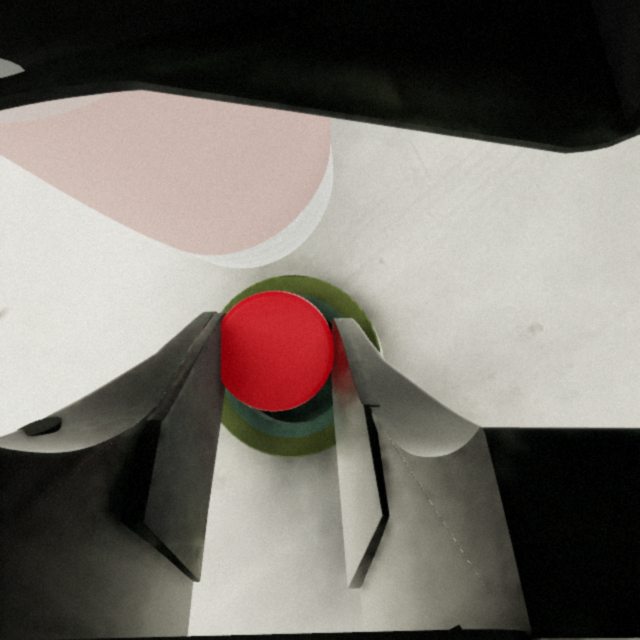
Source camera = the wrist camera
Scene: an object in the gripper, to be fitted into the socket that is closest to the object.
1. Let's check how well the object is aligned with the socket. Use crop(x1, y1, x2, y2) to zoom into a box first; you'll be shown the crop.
crop(150, 240, 400, 490)
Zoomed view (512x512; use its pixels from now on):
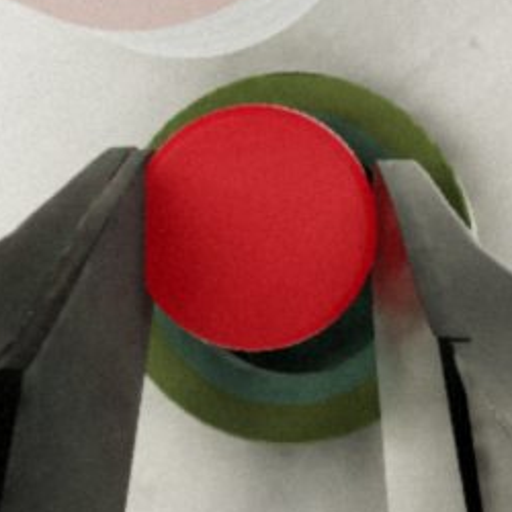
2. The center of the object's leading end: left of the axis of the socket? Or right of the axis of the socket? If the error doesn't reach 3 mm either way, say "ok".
ok
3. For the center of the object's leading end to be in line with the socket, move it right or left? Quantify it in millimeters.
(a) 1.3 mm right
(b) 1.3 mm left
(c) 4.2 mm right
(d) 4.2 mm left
a
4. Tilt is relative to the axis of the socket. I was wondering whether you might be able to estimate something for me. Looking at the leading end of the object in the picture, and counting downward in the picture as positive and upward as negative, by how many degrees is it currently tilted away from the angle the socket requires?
-8.4°
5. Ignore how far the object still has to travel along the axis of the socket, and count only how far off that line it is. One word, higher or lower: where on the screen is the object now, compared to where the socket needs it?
higher
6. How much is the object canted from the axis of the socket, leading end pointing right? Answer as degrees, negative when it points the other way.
-10.3
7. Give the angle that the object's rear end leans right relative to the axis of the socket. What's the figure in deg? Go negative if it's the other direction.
10.3
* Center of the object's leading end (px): x=257, y=221
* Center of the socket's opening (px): x=285, y=255
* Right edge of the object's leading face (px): x=375, y=218
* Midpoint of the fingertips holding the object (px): x=253, y=146
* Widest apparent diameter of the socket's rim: 241 px
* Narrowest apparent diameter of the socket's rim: 233 px
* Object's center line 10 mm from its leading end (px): x=254, y=228
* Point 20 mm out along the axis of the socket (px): x=253, y=250
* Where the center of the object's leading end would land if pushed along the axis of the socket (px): x=277, y=226
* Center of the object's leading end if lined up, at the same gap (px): x=266, y=252
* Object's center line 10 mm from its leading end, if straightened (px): x=239, y=216
